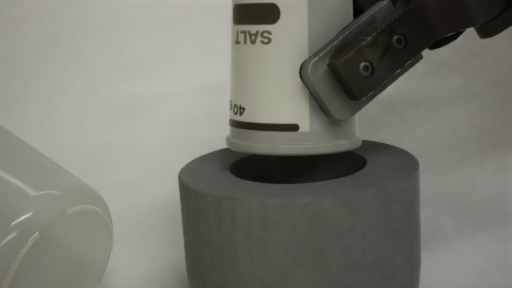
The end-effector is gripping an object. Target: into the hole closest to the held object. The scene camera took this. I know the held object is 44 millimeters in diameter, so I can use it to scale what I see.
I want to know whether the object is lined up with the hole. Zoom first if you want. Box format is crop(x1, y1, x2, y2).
crop(130, 0, 380, 250)
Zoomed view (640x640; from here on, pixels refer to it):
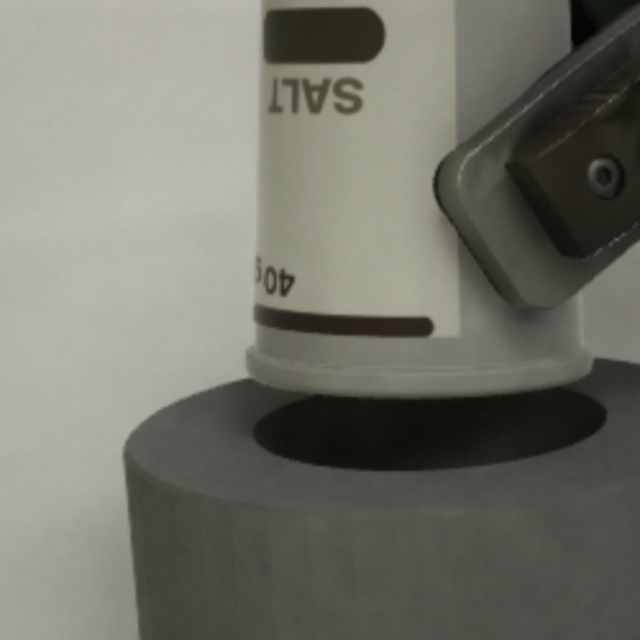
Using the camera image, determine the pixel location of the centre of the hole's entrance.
(429, 420)
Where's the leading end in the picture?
(418, 374)
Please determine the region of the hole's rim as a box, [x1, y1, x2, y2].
[252, 377, 606, 471]
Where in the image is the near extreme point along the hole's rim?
(432, 470)
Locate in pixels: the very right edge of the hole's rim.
(606, 411)
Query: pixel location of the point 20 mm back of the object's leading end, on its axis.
(418, 217)
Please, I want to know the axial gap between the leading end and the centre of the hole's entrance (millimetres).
6
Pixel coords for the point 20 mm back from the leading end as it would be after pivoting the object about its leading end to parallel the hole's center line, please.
(409, 219)
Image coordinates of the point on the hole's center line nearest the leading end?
(426, 374)
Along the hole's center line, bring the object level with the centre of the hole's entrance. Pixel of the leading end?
(420, 421)
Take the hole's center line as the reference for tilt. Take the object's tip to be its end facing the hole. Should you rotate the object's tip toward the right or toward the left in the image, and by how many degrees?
Toward the right, 3°
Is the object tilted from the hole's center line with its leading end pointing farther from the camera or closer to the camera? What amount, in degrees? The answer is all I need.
6 deg closer
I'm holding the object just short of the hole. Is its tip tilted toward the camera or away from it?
Toward the camera.
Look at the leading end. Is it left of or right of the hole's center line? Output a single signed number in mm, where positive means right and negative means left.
-1
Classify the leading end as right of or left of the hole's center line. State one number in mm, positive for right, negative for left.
-1
